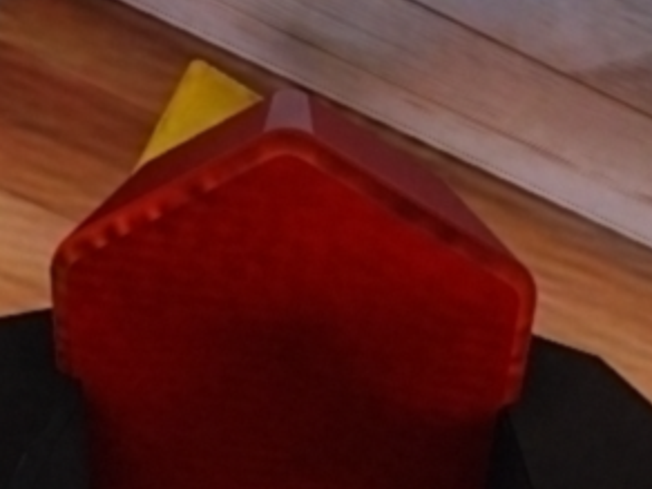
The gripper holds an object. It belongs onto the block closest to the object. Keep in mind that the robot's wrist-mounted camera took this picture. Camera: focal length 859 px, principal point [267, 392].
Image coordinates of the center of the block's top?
[235, 217]

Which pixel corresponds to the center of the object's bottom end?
[289, 267]

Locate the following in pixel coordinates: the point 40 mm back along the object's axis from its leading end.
[285, 396]

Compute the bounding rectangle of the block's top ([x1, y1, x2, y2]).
[88, 57, 385, 363]

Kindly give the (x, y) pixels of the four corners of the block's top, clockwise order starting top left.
[193, 57], [385, 173], [273, 363], [88, 260]

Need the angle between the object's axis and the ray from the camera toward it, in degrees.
15.1°

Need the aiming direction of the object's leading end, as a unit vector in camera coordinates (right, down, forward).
[0.03, -0.40, 0.92]

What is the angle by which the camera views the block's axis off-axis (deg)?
4.4°

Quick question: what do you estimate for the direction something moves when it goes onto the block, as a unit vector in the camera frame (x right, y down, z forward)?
[0.00, -0.27, 0.96]

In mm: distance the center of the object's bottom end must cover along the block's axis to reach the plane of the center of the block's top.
Unclear from nearly end-on: probably 2 to 15 mm. A look from the side would settle it.

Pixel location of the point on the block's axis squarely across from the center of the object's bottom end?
[233, 221]

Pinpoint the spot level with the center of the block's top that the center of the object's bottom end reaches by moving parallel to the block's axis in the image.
[287, 260]

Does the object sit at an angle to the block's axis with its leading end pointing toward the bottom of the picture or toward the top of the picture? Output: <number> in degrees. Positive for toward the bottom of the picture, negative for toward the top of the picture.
-7.9

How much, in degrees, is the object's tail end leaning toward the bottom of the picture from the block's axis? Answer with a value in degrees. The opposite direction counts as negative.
7.9

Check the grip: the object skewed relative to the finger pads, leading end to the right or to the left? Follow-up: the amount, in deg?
Right, 0.2°

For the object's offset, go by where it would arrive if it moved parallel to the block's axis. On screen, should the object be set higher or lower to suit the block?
higher

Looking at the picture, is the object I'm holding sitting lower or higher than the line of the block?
lower

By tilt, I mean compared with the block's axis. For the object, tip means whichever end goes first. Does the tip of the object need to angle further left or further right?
Further left

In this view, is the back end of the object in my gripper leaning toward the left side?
Yes

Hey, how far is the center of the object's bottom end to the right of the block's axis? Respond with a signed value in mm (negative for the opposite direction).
6.8
